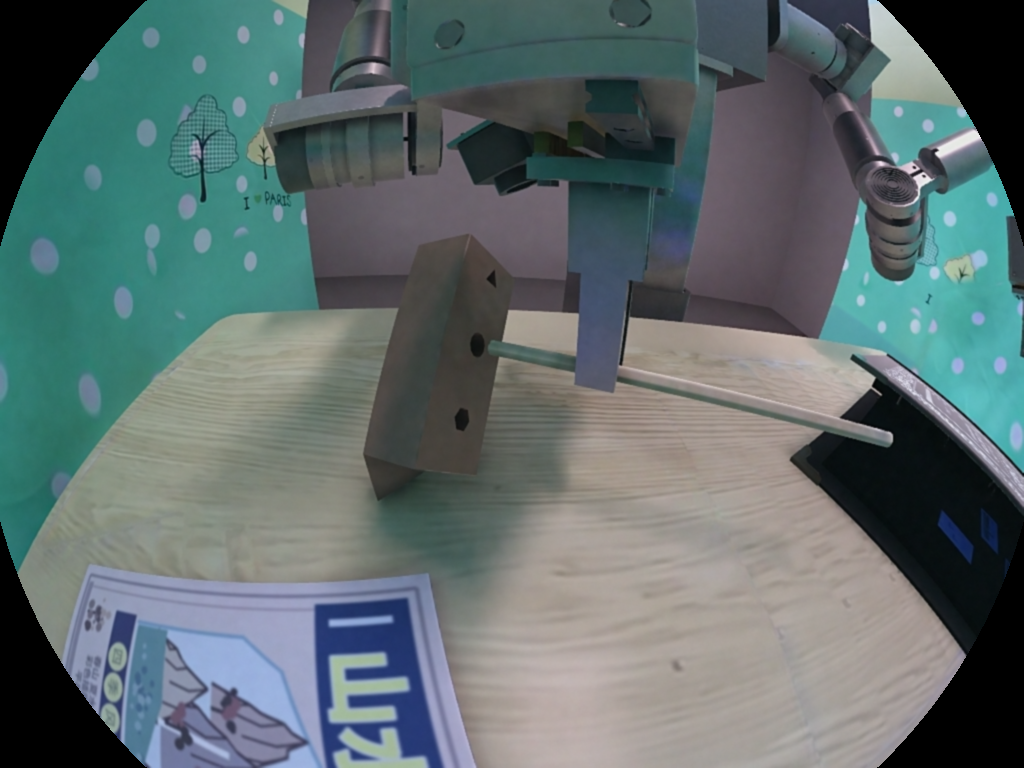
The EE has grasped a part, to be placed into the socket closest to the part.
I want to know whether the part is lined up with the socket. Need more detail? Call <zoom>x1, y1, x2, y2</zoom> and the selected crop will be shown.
<zoom>430, 290, 550, 410</zoom>
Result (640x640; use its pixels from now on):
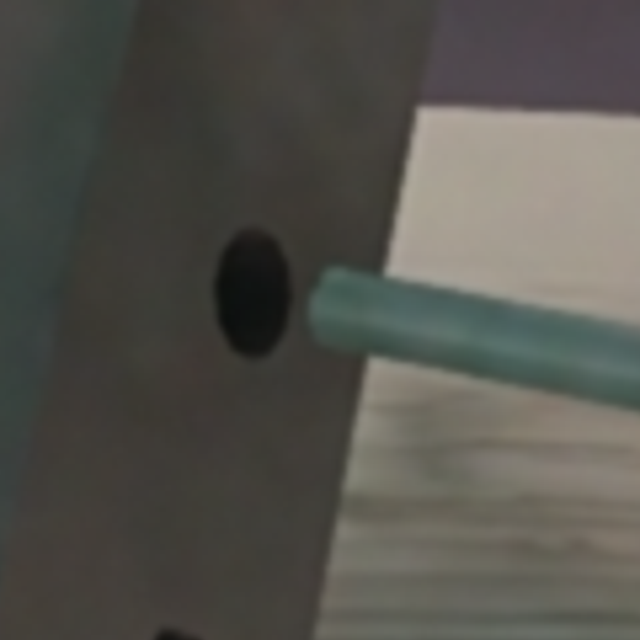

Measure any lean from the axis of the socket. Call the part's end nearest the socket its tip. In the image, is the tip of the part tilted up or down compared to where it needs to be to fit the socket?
up

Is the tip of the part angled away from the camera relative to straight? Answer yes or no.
no

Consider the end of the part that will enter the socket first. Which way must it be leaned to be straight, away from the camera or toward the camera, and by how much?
Away from the camera, 8.1°

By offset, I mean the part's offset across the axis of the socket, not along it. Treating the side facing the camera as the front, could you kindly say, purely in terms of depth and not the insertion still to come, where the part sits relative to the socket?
In front of it

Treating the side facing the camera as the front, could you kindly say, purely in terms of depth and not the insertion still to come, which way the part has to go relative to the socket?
Toward the back
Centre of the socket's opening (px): (254, 293)
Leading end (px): (321, 305)
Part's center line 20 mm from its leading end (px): (554, 351)
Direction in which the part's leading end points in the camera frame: [-0.91, -0.21, 0.34]
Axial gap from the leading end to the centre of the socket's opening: 8 mm
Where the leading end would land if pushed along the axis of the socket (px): (242, 304)
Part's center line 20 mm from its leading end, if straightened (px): (544, 306)
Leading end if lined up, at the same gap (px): (332, 293)
